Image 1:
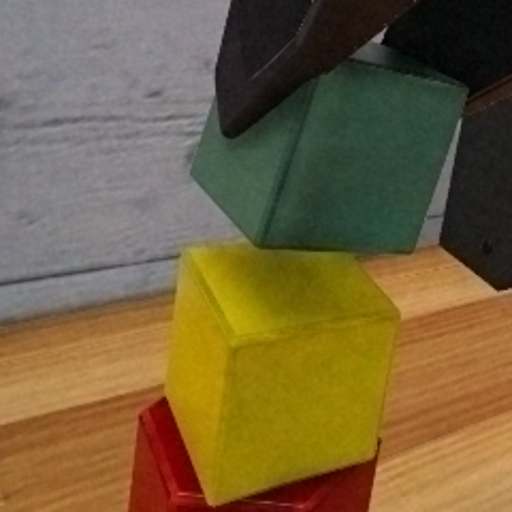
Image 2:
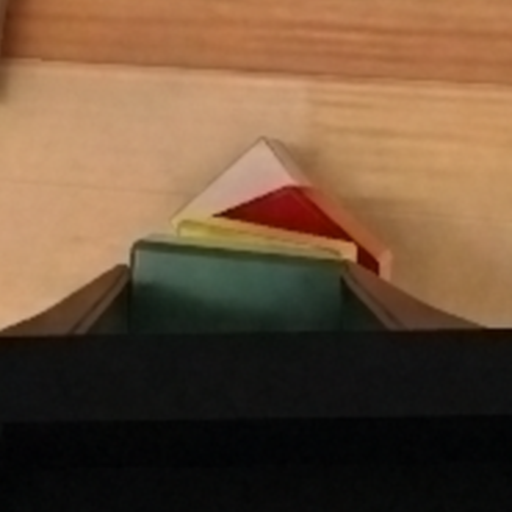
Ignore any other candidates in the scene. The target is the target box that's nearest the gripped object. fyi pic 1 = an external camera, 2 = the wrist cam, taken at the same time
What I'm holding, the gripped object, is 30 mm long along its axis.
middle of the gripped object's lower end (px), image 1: x=299, y=217
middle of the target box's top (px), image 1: x=290, y=277
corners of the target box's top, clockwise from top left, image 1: x=181, y=246, x=334, y=230, x=404, y=310, x=231, y=341
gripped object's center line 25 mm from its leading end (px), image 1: x=346, y=75
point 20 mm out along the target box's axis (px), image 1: x=307, y=167
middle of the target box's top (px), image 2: x=246, y=336
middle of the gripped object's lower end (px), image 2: x=231, y=346
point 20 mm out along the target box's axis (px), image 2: x=220, y=353
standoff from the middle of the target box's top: 11 mm
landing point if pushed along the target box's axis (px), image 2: x=244, y=337
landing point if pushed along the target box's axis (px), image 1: x=290, y=278
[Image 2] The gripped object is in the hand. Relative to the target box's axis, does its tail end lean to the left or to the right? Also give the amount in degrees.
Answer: right, 12°
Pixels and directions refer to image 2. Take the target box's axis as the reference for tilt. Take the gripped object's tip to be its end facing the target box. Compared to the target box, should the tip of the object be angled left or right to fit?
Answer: Right.
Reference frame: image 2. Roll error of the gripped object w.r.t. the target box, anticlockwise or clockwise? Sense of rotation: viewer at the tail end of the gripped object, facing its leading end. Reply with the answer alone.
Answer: anticlockwise
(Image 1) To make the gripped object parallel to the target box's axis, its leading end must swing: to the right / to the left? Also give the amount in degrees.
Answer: right, 10°
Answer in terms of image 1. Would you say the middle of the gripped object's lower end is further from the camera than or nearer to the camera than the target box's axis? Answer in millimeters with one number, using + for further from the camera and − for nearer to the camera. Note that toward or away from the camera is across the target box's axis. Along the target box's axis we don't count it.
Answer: 0
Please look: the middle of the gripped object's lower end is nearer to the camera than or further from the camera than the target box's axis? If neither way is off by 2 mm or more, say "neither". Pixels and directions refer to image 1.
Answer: neither
